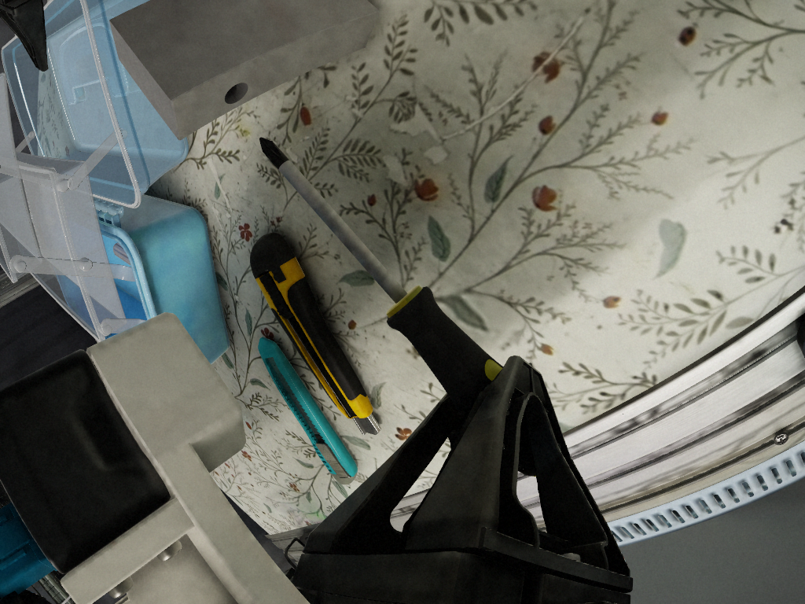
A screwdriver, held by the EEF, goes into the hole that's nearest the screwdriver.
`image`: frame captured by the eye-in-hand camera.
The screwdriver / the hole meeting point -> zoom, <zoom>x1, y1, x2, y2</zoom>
<zoom>150, 60, 310, 220</zoom>
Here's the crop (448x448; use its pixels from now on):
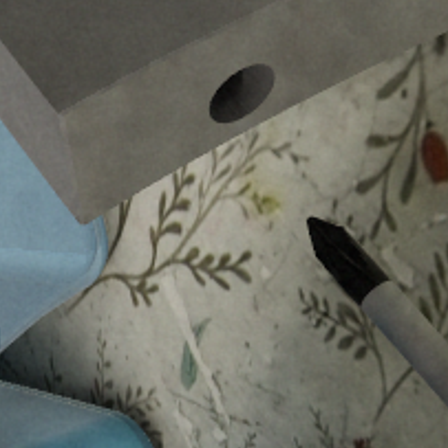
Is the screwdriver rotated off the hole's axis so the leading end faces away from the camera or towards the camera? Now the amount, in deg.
1° towards
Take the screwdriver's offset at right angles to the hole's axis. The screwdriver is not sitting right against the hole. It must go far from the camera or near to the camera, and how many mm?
Far from the camera, by 2.1 mm.
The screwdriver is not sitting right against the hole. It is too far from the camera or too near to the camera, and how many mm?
Too near to the camera, by 2.1 mm.
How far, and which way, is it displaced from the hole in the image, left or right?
4.4 mm left
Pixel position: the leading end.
[309, 218]
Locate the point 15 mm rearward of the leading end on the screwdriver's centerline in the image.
[378, 297]
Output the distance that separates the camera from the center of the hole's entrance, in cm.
16.8 cm
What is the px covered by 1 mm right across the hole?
7.4
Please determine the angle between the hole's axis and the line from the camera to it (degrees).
56
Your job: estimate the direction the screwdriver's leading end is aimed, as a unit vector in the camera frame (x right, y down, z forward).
[-0.66, -0.75, -0.07]
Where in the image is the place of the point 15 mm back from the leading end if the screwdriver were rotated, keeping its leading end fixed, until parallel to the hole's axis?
[378, 296]
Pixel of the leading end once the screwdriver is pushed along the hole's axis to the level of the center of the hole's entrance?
[212, 109]
